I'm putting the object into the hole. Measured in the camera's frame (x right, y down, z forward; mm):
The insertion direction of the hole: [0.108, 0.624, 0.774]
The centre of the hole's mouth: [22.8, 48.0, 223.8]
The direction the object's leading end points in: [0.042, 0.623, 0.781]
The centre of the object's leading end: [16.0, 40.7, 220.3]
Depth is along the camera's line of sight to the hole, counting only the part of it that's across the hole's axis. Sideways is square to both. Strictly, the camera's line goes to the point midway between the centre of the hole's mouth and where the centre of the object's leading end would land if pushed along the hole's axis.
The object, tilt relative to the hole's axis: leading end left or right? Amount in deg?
Left, 4°

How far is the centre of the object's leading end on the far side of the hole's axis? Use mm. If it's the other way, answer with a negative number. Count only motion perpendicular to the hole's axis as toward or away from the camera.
3.6

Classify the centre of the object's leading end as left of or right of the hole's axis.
Left
